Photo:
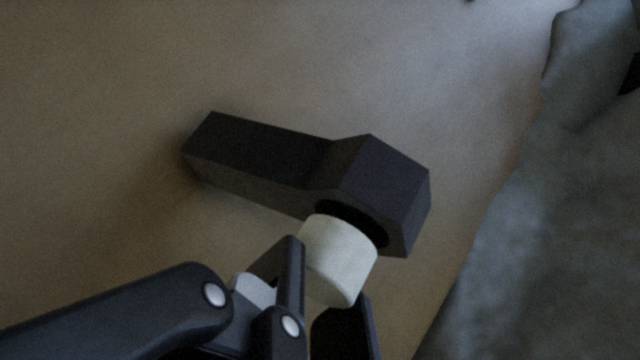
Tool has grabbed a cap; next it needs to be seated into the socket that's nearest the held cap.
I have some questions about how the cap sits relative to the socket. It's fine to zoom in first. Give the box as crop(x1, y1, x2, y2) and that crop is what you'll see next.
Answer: crop(240, 140, 440, 340)
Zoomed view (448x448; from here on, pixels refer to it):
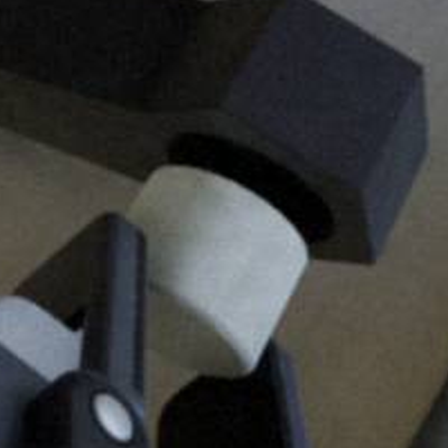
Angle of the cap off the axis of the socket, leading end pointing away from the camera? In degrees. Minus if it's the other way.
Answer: 4
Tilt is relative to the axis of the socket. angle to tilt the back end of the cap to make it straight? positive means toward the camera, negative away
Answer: -4°
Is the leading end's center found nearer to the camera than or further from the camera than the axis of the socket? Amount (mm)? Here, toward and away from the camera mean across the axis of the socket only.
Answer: 9 mm nearer
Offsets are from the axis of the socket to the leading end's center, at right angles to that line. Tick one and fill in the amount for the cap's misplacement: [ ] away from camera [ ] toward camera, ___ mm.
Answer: Toward camera, 9 mm
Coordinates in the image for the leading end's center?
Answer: (225, 222)
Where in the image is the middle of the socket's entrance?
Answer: (248, 190)
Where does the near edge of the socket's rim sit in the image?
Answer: (267, 156)
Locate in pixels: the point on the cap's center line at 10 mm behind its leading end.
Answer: (194, 278)
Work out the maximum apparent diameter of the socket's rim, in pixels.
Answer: 188
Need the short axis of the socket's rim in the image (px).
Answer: 71
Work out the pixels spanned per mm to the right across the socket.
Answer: 6.3
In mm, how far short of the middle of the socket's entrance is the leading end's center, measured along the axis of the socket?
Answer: 10 mm
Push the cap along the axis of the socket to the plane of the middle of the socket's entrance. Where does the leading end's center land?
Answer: (255, 169)
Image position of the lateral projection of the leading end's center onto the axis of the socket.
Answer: (220, 241)
